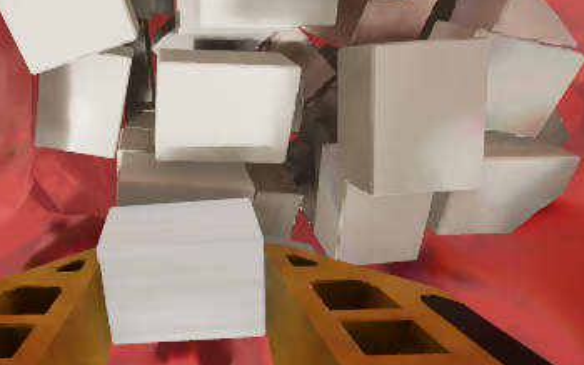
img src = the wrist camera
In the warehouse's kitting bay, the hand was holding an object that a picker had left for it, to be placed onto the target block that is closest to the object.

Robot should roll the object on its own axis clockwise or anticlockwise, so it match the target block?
clockwise

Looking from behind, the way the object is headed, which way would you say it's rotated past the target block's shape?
Counterclockwise.

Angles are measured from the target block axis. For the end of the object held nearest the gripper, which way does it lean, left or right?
left

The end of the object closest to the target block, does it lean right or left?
It leans right.

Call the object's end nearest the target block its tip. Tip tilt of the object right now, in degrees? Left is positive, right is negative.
-3.6°

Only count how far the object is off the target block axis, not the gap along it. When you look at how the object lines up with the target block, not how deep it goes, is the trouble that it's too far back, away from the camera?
Yes

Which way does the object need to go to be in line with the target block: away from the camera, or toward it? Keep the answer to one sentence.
It needs to go toward the camera.

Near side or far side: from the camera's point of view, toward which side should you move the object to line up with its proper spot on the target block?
Near side

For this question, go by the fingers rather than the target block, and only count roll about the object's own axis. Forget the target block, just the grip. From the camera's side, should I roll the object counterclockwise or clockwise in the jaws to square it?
clockwise

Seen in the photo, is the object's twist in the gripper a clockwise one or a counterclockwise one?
It's a counterclockwise twist.

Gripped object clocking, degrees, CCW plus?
+2.3°

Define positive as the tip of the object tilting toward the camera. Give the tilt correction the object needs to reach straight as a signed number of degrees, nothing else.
5.2
